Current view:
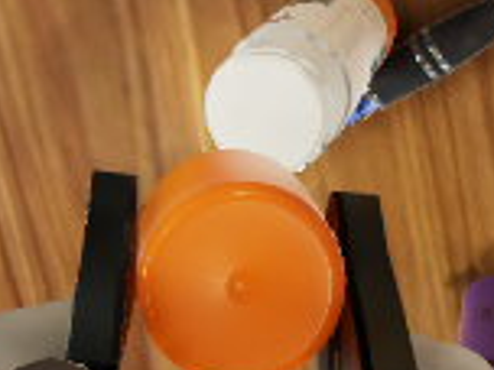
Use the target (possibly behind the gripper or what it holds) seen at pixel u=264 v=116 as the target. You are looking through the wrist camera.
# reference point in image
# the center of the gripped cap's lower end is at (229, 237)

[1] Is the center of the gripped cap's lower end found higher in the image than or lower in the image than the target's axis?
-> lower
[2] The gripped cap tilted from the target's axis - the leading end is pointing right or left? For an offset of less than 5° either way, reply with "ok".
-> left
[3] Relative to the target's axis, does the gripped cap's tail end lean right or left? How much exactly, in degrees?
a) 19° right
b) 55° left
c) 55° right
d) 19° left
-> a
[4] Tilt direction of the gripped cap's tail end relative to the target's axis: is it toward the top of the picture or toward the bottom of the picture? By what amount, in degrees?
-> 7° up
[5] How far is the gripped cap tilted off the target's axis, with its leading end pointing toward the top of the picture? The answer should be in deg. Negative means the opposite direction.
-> -7
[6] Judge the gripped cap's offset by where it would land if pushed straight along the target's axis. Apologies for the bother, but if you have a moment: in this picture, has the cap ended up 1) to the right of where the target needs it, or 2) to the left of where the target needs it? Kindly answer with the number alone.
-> 1
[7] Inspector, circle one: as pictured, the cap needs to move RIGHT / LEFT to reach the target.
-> Left
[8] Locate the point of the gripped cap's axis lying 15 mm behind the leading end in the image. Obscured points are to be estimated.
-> (239, 265)
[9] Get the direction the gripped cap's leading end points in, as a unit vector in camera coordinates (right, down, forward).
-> [-0.14, 0.00, 0.99]
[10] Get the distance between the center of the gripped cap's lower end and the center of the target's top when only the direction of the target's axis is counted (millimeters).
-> 37.4
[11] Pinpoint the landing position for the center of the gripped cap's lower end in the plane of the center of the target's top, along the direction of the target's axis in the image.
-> (278, 163)
